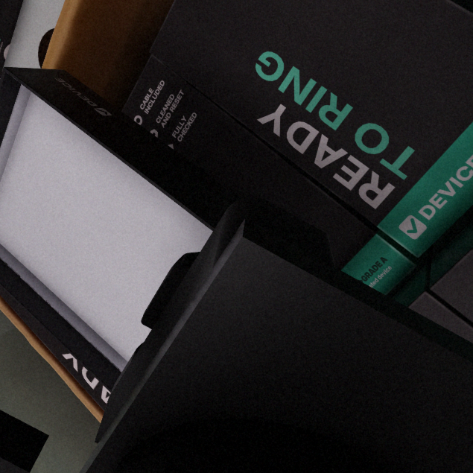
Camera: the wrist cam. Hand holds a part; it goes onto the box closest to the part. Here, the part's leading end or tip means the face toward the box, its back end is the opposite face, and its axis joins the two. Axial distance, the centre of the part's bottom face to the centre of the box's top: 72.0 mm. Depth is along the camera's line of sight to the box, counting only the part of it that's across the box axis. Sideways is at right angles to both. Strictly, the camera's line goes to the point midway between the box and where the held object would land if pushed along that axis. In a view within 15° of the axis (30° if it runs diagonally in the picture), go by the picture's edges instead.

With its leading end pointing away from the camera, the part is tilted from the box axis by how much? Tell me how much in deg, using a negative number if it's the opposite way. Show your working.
Leading end at (165,258)
30 mm back along its center line: (131,281)
If it were straight, that would be at (129,280)
The difference has a component of 1.1 px closer to the camera
At about 1.73 px/mm, that's 1.1 / 1.73 = 0.6 mm
Its back end leans asin(0.6 / 30) = 1° that way, so its leading end points farther from the camera
=> 1

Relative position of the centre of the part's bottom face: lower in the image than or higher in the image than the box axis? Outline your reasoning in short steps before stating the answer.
Leading end at (165,258), box at (223,214)
Gap along the axis ≈ 72.0 mm
Pushed straight on, it lands at (225,222)
Its miss has a component of 8.4 px down in the image
Scale that way ≈ 1.6 px/mm
Offset = 8.4 / 1.6 = 5.2 mm
=> Lower

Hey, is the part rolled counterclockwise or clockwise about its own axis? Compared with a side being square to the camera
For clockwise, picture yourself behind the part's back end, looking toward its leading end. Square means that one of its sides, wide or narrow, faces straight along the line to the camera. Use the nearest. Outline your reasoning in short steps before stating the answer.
Across its leading end, its midline runs from (33,150) to (332,395)
Square to the camera, that would run from (65,99) to (274,431)
So it's rolled about 22° counterclockwise
=> Counterclockwise

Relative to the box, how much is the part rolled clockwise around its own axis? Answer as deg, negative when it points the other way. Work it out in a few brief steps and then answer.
Across its leading end, its midline runs from (33,150) to (332,395)
Matched to the box, that would run from (38,140) to (322,404)
So it's rolled about 4° counterclockwise
=> -4

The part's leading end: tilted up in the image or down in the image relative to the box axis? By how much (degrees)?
Up, 1 degree

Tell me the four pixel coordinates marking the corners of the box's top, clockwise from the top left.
(150,51), (418,266), (296,379), (85,177)

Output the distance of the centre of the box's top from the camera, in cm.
28.9 cm

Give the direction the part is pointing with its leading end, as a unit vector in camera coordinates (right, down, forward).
[0.46, -0.20, 0.87]
